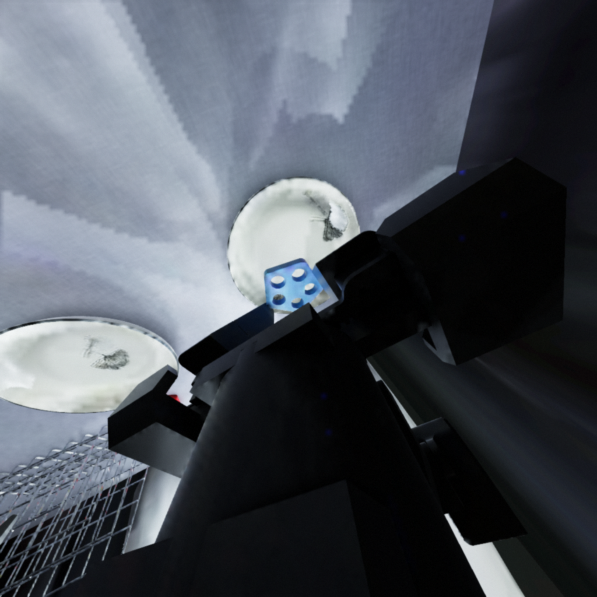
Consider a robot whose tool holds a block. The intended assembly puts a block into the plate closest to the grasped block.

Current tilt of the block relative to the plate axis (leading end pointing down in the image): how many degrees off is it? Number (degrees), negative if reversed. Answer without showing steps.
-3

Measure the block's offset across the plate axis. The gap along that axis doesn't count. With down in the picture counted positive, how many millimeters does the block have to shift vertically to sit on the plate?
8.0 mm

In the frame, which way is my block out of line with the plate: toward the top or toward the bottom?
top
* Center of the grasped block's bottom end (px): (291, 285)
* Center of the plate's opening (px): (300, 259)
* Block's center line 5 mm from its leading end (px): (292, 288)
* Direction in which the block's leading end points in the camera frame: [-0.18, -0.60, 0.78]
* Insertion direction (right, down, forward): [-0.32, -0.54, 0.78]
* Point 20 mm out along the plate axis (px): (306, 266)

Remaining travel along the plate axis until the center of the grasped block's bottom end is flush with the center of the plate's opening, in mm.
Unclear at this size: probably 54 to 78 mm. A closer look would settle it.
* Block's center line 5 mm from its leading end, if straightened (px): (292, 288)
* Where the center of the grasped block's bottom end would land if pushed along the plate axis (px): (274, 257)
